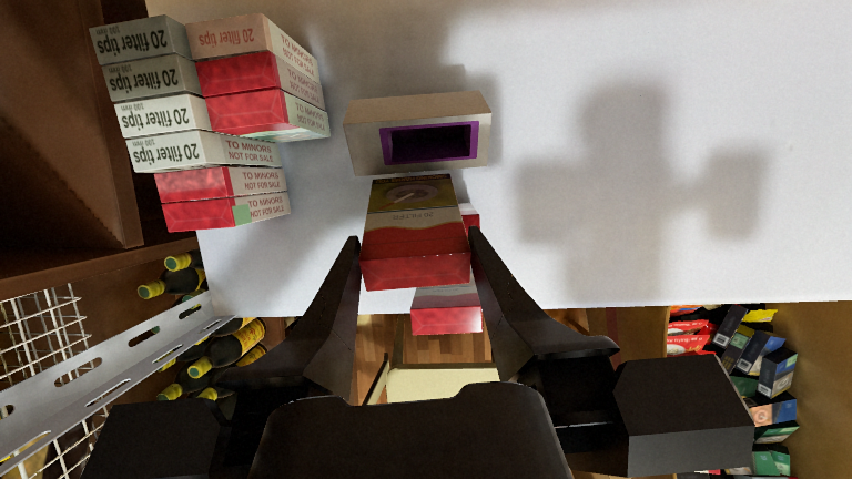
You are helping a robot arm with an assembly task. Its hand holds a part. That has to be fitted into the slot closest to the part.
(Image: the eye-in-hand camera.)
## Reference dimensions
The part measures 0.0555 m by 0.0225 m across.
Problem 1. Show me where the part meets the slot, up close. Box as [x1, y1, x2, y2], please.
[280, 110, 590, 420]
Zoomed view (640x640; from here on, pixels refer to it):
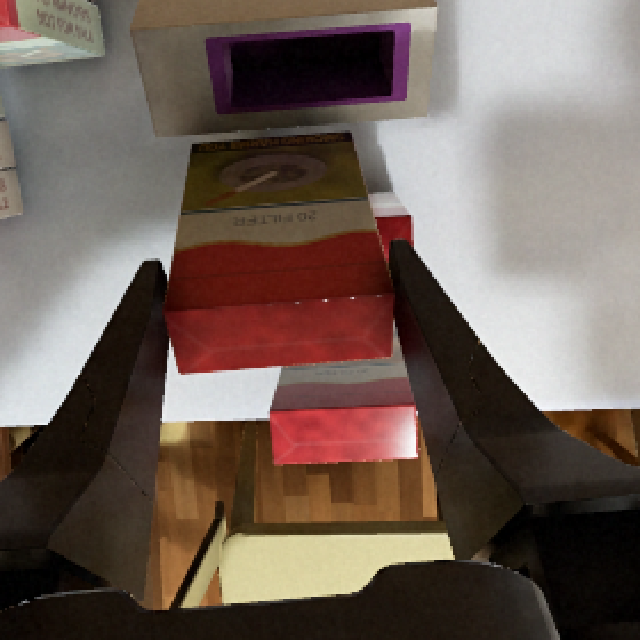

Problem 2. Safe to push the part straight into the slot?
No. Swing the part's back end 5° away from the camera, pivoting on its leading end. Move the part 15.4 mm right and 29.2 mm toward the camera. Then push it straight in.

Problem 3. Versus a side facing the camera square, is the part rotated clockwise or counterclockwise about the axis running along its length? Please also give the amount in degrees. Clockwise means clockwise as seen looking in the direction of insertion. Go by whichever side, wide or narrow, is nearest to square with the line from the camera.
2° counterclockwise
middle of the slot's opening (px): [309, 70]
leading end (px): [274, 165]
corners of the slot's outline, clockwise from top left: [221, 43], [395, 29], [392, 95], [230, 108]
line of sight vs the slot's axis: 26°
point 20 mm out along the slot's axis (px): [314, 99]
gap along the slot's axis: 10.5 mm
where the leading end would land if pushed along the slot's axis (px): [273, 148]
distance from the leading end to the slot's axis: 33.0 mm
